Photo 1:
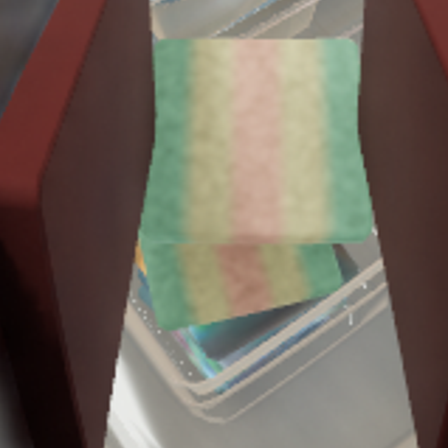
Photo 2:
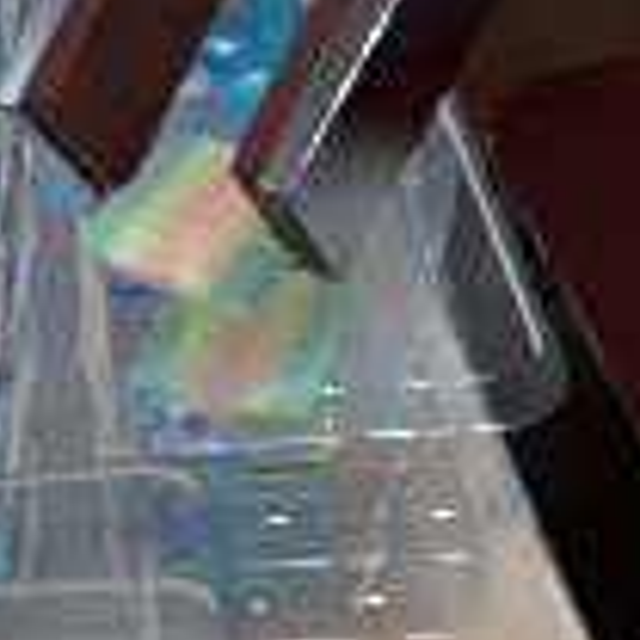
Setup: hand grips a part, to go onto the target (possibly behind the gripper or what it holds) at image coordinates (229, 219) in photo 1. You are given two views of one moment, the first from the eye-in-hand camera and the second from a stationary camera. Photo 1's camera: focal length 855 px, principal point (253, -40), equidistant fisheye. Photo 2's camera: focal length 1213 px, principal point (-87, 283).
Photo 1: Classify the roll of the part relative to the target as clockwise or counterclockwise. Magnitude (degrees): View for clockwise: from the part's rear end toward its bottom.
clockwise, 14°
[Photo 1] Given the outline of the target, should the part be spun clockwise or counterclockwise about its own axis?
counterclockwise
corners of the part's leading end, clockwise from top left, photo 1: (156, 50), (355, 51), (370, 244), (143, 245)
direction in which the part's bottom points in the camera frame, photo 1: [-0.01, 0.63, 0.77]
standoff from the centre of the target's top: 16.0 mm
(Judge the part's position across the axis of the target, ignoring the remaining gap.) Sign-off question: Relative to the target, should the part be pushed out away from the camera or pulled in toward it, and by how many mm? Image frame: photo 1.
In toward the camera, 1.6 mm
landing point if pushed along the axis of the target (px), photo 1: (255, 206)
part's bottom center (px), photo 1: (256, 143)
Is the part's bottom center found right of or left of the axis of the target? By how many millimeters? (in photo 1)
right, 3.0 mm
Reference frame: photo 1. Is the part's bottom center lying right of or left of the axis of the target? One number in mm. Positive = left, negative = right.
-3.0
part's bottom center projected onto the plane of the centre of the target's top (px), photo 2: (211, 325)
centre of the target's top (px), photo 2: (241, 325)
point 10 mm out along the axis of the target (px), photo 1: (227, 183)
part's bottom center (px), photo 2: (208, 227)
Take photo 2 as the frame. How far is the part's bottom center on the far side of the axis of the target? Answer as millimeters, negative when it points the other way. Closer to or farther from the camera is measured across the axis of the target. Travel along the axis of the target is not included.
0.0
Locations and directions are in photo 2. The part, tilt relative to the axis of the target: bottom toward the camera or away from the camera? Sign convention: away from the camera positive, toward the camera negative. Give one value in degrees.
0
